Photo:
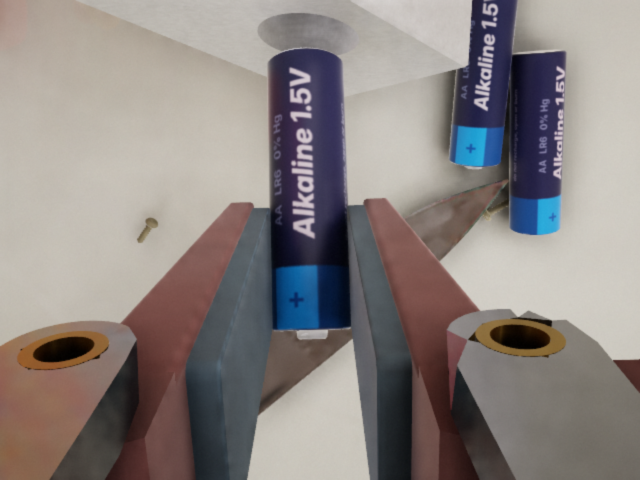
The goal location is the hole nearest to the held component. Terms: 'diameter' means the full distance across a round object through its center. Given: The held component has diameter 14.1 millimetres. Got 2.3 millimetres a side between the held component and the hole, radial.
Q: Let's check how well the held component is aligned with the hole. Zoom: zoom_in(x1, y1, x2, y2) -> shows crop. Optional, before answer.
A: zoom_in(130, 0, 520, 390)
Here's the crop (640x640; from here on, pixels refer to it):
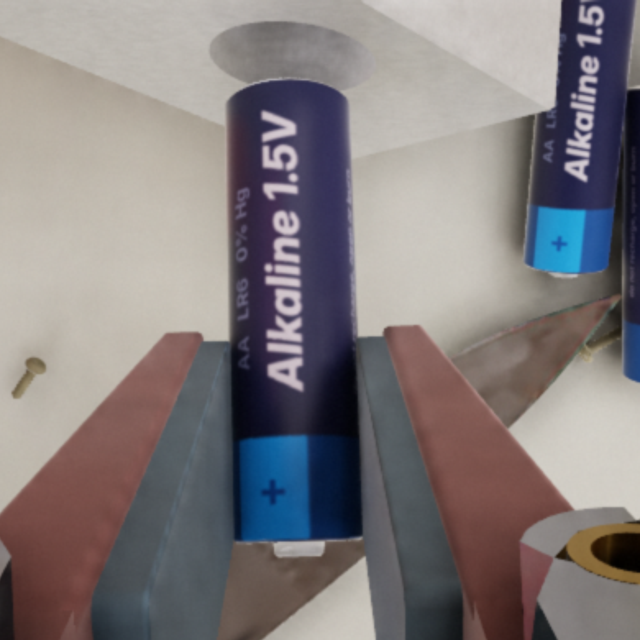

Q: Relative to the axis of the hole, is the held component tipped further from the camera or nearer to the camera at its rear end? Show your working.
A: If it were straight, the held component would be seen about 69° from end-on
It's seen about 66° from end-on
Its rear end leans 69 - 66 = 3° nearer to the camera, so its leading end points further from the camera
Final answer: nearer

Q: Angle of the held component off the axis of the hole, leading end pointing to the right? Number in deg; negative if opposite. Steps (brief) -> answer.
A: Leading end at (287, 104)
50 mm back along its center line: (299, 553)
If it were straight, that would be at (246, 551)
The difference has a component of 51.9 px to the right
At about 9.38 px/mm, that's 51.9 / 9.38 = 5.5 mm
Its rear end leans asin(5.5 / 50) = 6° that way, so its leading end points to the left
Final answer: -6

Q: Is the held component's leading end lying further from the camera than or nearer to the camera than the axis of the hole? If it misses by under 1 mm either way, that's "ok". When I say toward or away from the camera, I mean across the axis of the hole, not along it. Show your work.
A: Leading end at (287, 104), hole at (292, 60)
Gap along the axis ≈ 4.4 mm
Pushed straight in, it lands at (290, 66)
Its miss has a component of 6.3 px further from the camera
Scale that way ≈ 3.72 px/mm
Offset = 6.3 / 3.72 = 1.7 mm
Final answer: further

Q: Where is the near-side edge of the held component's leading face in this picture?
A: (289, 75)

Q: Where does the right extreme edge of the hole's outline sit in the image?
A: (375, 69)

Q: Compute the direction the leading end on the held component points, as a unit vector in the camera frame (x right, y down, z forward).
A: [-0.03, -0.99, 0.14]
